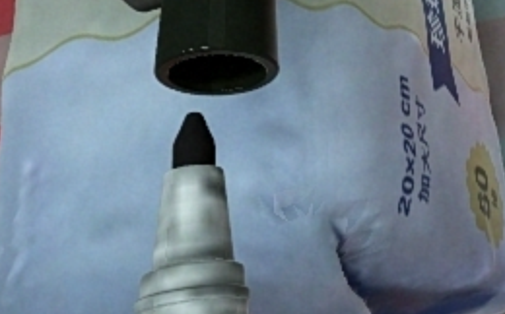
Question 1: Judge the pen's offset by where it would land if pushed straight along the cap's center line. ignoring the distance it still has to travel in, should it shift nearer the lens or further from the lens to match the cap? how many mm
further from the lens, 4 mm
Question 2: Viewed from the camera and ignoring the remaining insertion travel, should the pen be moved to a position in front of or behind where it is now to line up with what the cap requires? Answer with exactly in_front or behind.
behind
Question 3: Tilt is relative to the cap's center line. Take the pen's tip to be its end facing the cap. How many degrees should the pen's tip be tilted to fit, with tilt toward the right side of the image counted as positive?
2.0°
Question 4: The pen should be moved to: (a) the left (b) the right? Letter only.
b
